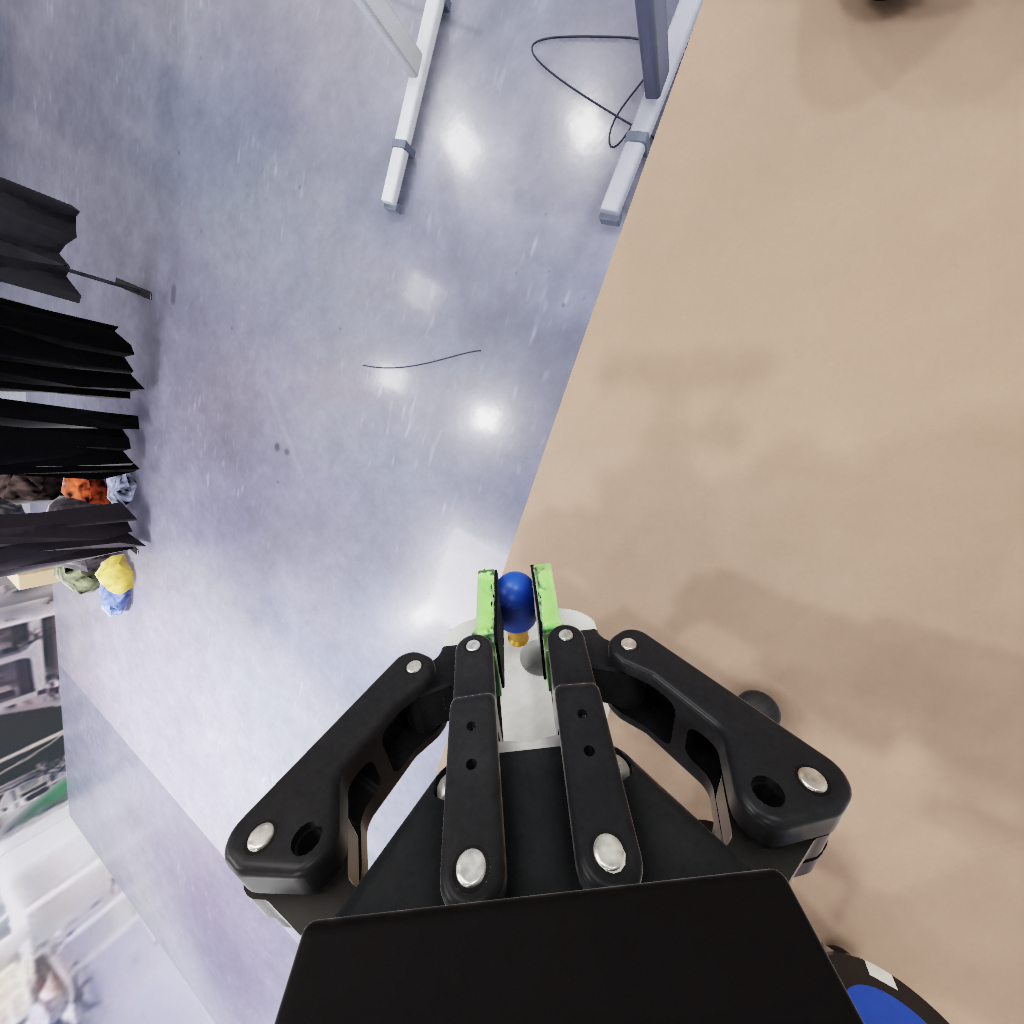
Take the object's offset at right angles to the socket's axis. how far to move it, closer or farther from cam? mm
closer, 1 mm
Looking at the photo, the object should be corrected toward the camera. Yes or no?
Yes
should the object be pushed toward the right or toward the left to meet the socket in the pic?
toward the right
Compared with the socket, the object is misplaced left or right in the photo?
Left
